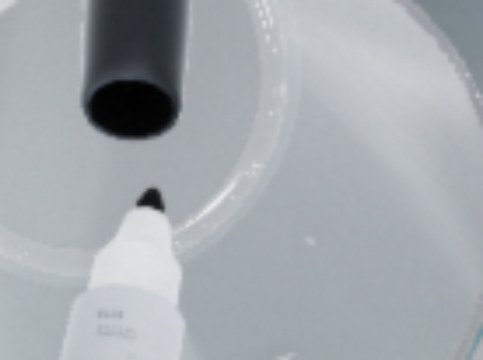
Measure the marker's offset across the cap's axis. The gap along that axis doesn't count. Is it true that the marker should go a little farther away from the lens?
Yes
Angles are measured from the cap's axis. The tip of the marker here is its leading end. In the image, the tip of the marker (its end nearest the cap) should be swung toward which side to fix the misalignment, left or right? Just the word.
left
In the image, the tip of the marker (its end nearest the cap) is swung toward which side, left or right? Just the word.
right
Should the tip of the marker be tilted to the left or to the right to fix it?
The tip should be tilted to the left.
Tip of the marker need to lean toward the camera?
Yes
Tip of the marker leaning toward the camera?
No
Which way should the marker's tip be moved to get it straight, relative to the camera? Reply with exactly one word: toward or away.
toward
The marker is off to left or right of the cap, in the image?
Right
